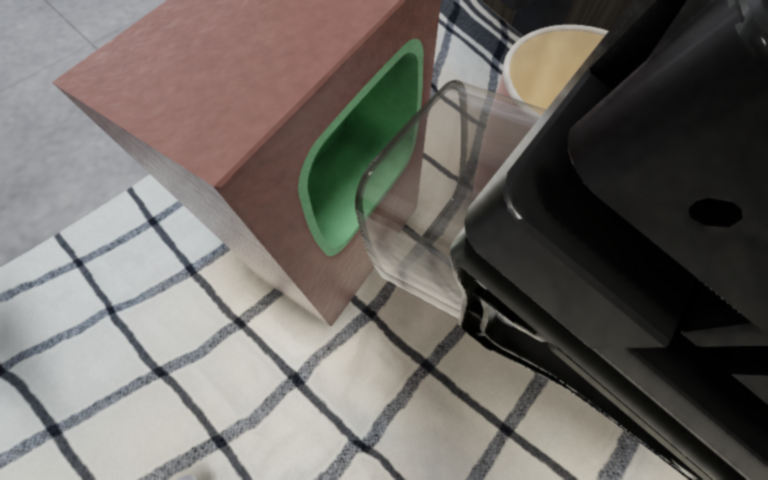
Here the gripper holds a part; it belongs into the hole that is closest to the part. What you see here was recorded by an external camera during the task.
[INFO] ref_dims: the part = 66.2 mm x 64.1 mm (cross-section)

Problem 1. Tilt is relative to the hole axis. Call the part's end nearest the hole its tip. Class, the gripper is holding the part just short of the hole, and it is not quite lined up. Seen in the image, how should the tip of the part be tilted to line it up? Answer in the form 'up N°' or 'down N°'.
up 4°
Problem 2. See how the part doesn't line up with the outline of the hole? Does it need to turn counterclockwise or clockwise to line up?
counterclockwise
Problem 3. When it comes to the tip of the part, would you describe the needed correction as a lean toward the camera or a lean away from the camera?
Toward
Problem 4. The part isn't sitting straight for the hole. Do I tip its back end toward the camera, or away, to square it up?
Away
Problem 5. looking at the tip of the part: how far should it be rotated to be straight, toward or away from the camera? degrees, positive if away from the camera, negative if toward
-12°
